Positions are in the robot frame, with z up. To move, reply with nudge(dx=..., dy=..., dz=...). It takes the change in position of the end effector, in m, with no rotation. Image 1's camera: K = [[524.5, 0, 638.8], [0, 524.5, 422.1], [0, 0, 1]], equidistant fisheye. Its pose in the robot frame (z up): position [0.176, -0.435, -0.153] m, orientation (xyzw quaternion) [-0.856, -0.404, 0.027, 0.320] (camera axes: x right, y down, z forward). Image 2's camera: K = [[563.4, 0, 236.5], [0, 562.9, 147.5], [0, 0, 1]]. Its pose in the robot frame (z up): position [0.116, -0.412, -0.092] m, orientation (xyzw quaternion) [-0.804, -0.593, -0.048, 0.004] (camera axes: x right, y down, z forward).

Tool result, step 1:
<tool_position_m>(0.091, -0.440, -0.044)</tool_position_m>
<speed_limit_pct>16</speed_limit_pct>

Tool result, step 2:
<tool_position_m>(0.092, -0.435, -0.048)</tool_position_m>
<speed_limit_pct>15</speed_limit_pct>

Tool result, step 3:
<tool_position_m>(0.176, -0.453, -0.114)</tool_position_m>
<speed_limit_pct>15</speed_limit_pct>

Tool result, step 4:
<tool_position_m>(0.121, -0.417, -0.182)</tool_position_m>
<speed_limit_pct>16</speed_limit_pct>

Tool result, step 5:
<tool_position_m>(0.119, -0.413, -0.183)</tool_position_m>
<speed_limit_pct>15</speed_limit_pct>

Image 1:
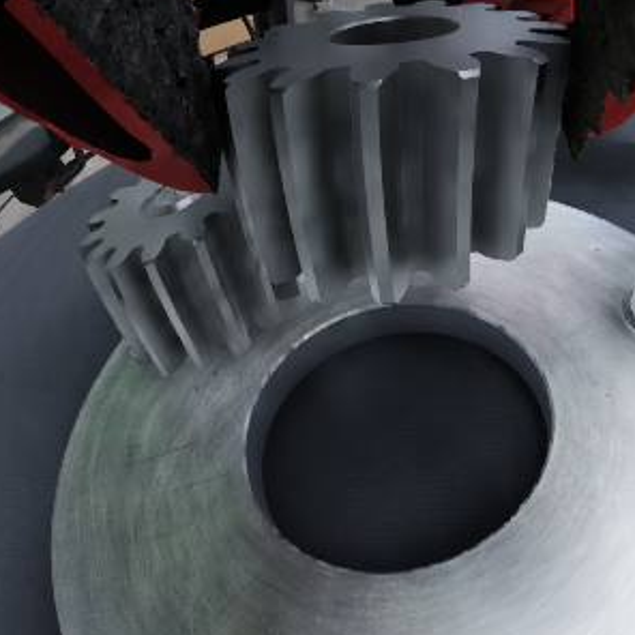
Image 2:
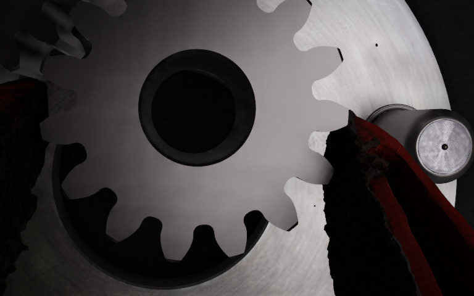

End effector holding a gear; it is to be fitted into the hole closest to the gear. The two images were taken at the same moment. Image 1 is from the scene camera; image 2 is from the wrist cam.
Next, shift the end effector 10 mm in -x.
nudge(dx=-0.010, dy=0.000, dz=0.000)

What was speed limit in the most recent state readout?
15%
